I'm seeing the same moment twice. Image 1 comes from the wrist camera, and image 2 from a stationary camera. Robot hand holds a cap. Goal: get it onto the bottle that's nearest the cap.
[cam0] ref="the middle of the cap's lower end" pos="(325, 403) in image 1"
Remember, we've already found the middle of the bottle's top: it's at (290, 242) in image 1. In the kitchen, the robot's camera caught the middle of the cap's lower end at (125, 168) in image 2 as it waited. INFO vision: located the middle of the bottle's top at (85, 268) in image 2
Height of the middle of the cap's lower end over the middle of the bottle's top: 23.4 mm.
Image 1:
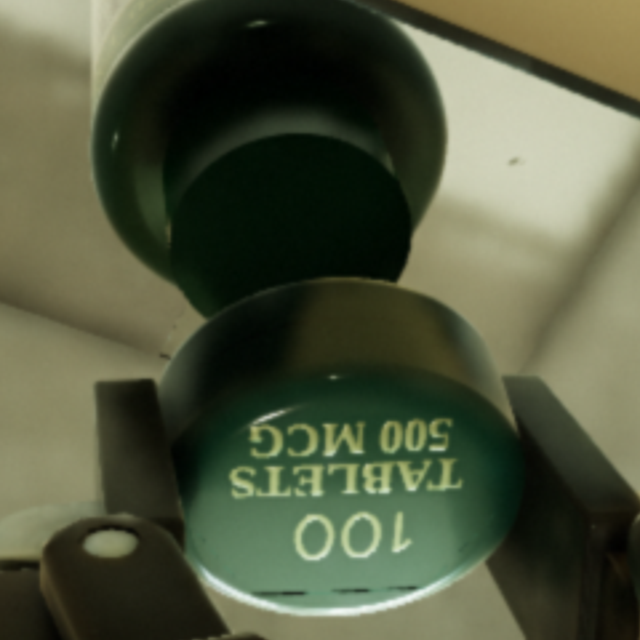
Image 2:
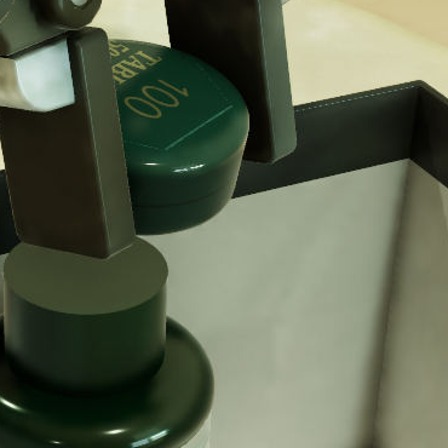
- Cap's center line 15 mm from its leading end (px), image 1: (342, 507)
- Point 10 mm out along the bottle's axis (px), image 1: (300, 284)
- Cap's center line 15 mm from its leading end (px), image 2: (137, 98)
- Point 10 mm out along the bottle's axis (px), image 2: (86, 222)
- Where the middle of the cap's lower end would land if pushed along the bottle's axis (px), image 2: (122, 280)
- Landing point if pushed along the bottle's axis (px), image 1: (299, 293)
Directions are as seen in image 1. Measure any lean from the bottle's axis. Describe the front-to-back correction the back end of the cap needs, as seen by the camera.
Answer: Leaning toward the camera
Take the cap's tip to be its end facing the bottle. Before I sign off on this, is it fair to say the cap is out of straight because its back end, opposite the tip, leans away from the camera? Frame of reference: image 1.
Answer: Yes
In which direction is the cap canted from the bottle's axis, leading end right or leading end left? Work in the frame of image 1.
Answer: Right
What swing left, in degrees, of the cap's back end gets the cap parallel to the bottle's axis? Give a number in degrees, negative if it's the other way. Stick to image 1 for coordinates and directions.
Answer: -3
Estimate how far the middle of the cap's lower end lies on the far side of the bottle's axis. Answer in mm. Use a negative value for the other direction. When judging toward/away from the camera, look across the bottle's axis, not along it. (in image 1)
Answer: 7.8
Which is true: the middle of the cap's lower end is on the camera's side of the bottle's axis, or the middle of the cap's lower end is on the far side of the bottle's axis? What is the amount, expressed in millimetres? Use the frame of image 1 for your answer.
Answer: Far side, 7.8 mm
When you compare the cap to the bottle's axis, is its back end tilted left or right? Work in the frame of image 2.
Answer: Right
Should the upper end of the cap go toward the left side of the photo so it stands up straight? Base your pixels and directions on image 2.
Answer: Yes
